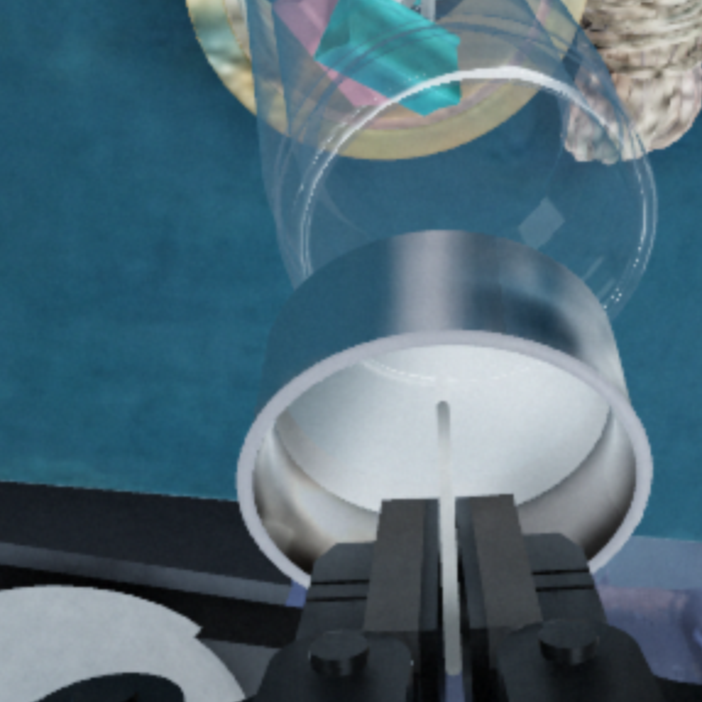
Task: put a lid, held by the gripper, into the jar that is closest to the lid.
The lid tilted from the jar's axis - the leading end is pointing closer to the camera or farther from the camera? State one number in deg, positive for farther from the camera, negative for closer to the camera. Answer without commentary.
-5
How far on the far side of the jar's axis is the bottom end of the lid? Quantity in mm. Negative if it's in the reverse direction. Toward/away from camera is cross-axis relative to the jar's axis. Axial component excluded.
-5
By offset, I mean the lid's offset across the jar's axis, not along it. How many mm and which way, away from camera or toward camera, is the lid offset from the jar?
5 mm toward the camera.
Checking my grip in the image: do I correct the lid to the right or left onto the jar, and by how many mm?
Right, 11 mm
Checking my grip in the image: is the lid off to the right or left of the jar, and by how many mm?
Left, 11 mm
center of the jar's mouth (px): [477, 239]
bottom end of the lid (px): [441, 371]
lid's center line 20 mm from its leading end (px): [445, 480]
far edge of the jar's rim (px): [517, 368]
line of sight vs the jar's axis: 31°
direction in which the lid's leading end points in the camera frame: [-0.06, -0.60, 0.79]
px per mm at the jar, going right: 6.2
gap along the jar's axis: 38 mm
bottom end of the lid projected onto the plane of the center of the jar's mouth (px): [403, 234]
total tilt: 10°
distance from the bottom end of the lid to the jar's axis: 12 mm
